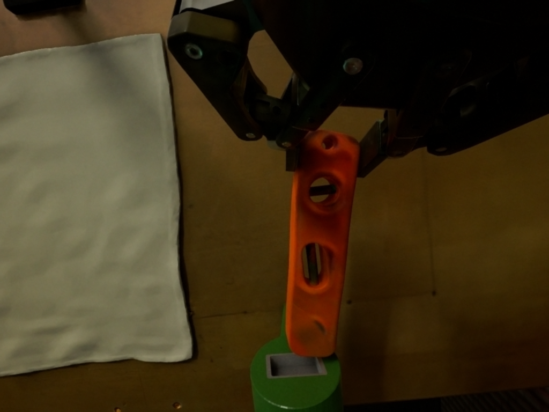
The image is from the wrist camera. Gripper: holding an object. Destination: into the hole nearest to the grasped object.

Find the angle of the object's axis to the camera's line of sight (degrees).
49°

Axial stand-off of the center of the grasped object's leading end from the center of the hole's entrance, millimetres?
10.8 mm

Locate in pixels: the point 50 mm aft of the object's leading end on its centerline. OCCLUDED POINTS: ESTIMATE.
(313, 292)

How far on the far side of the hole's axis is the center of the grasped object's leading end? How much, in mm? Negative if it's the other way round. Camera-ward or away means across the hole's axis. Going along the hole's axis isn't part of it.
2.0

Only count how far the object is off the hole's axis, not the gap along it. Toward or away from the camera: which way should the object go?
Toward the camera

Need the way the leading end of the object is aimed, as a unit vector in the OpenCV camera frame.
[-0.05, 0.99, 0.17]

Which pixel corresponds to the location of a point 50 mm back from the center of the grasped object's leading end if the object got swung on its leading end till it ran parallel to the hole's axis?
(304, 291)

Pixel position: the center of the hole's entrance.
(294, 363)

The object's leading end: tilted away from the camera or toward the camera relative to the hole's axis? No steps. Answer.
Away

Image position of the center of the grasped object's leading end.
(308, 349)

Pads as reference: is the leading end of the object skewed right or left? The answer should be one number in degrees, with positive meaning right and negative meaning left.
2

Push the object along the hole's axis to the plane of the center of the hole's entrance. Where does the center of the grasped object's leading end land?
(310, 361)

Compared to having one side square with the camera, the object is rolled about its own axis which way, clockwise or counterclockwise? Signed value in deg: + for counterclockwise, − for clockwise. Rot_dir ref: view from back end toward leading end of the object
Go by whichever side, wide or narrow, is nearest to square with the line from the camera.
12

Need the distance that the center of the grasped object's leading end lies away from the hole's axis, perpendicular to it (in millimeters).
12.9 mm
